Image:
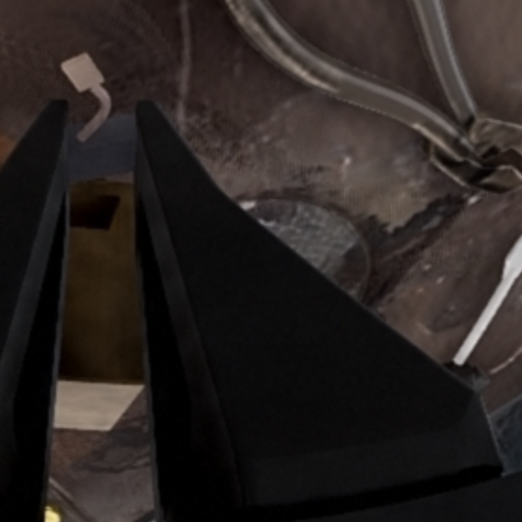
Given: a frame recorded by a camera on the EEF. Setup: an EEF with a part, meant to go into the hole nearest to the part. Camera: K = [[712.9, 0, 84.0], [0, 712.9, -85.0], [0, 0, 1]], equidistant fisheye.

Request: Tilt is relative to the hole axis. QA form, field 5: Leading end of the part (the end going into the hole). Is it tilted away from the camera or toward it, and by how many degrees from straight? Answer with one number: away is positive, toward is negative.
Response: 5°
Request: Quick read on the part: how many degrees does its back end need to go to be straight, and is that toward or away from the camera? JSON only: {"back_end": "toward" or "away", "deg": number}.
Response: {"back_end": "away", "deg": 5}
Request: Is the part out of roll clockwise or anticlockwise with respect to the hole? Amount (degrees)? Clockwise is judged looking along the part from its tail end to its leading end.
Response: anticlockwise, 14 degrees
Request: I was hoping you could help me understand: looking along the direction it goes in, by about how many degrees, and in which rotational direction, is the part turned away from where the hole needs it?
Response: 14° counterclockwise
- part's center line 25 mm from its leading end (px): (97,74)
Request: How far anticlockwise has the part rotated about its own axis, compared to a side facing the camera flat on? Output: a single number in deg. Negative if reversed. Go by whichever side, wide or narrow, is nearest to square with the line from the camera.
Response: +10
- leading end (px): (101,165)
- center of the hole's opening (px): (79,209)
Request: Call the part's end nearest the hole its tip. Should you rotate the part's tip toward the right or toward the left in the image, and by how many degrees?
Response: Toward the left, 9°
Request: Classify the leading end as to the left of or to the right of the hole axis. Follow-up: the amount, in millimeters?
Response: right, 1.8 mm
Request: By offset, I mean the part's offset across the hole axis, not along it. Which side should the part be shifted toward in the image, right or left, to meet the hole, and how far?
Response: Left, 1.8 mm
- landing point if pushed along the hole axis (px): (88,210)
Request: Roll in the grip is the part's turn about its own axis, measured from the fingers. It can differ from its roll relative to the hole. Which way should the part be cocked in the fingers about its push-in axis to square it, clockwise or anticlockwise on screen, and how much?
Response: clockwise, 12°
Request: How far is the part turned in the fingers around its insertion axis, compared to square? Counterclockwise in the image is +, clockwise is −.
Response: 12°
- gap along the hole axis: 15.2 mm
